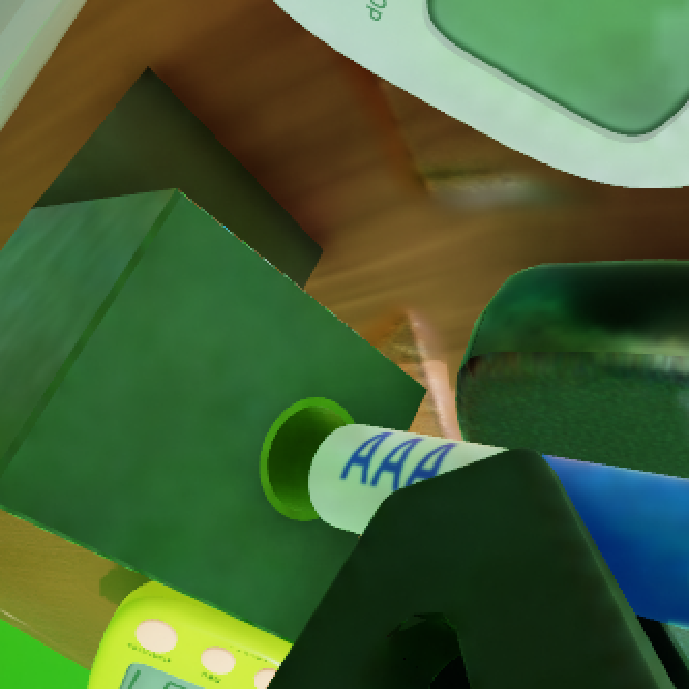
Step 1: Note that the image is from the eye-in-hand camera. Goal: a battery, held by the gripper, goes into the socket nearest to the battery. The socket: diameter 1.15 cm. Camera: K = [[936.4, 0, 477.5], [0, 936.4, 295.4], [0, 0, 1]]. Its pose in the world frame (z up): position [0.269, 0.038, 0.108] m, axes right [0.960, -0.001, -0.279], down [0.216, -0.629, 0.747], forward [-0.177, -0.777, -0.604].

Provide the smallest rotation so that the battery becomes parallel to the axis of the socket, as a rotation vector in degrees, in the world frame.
[0, 0, 0]
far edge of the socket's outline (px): (352, 467)

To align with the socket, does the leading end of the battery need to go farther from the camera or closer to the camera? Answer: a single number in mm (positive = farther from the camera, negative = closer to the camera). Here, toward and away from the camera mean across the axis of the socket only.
+2.6

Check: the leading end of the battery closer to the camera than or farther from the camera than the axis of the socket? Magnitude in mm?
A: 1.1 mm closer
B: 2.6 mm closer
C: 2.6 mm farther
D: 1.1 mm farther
B

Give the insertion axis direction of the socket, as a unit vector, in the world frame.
[-0.82, -0.53, -0.23]

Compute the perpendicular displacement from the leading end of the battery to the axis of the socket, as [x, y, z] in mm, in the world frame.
[1.5, -1.6, -1.7]
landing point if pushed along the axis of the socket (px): (291, 461)
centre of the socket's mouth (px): (312, 458)
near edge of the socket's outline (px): (269, 449)
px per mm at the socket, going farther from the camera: 7.3

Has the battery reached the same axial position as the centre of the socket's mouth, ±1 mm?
no
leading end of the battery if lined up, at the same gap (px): (369, 471)
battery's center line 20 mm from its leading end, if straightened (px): (493, 508)
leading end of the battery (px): (347, 474)
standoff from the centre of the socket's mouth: 9.7 mm
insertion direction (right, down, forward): [-0.72, -0.01, 0.69]
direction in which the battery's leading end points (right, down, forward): [-0.73, -0.01, 0.69]

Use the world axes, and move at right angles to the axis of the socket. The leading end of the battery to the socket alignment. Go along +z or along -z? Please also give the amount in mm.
1.7 mm -z
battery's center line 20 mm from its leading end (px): (494, 508)
